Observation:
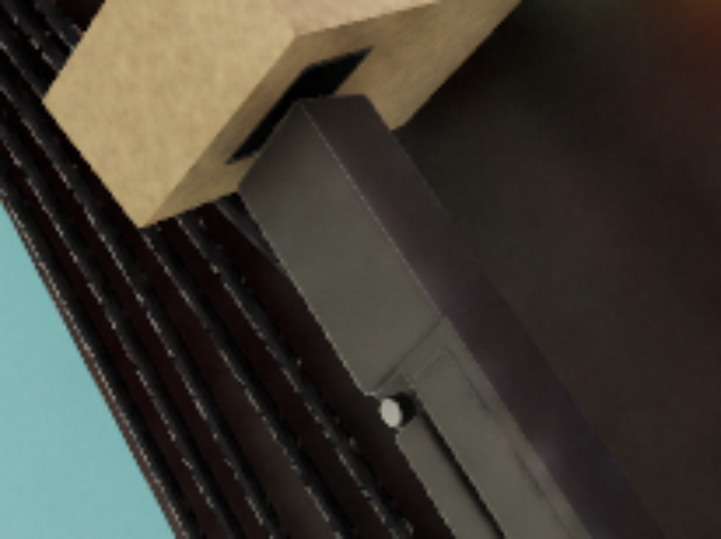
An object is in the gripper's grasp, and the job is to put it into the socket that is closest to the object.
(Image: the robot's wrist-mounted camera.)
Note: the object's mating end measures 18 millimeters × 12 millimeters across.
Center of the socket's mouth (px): (299, 106)
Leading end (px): (298, 137)
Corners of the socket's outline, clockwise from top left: (305, 69), (368, 51), (293, 137), (229, 160)
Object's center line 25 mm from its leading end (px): (400, 296)
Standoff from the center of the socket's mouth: 3 mm
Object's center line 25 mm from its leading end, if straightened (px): (418, 293)
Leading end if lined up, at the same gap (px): (314, 126)
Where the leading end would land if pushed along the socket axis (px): (282, 117)
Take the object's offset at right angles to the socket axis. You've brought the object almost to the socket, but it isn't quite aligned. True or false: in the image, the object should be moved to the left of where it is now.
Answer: False
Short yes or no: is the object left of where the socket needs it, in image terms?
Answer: Yes
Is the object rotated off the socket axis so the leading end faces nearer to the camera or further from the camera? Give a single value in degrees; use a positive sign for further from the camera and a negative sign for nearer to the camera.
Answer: +11
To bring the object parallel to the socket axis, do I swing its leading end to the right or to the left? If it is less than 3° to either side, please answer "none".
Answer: Left
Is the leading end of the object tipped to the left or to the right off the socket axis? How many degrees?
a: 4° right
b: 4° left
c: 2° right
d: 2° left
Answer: a
